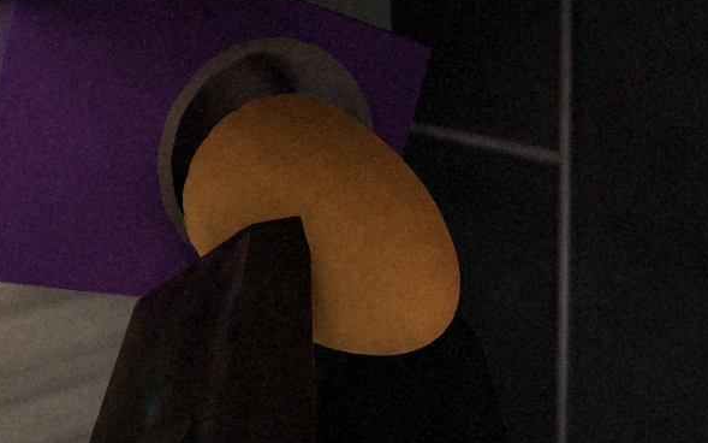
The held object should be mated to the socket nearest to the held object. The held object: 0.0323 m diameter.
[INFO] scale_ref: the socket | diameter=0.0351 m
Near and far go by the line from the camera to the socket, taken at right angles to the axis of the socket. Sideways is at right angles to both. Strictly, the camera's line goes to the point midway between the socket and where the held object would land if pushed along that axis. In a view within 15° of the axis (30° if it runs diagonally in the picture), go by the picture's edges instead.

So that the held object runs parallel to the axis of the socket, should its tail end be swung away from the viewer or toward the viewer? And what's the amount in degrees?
away, 1.2 degrees

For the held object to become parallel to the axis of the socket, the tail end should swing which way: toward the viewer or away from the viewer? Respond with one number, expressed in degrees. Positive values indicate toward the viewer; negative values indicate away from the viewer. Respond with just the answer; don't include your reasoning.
-1.2

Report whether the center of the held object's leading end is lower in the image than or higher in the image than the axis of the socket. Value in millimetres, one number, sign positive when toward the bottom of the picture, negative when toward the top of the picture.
4.6

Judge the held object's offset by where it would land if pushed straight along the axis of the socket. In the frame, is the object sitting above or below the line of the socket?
Below

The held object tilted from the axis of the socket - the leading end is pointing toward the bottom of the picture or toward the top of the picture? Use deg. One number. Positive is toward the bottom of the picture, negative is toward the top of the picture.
-6.0

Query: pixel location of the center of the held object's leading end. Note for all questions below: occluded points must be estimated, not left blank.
(279, 192)

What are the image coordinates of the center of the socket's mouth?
(273, 159)

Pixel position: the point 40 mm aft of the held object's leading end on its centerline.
(421, 306)

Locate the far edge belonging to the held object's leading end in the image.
(356, 226)

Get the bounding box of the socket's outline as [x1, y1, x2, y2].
[171, 50, 363, 262]

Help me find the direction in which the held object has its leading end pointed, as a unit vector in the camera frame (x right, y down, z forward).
[-0.36, -0.27, 0.89]

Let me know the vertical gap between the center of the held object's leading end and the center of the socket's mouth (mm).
3.8 mm

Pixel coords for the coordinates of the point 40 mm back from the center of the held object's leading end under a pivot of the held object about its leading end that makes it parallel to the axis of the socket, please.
(443, 273)

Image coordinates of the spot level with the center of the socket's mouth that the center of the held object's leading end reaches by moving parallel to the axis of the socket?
(269, 187)

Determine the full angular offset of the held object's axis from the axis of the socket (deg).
6.1 degrees
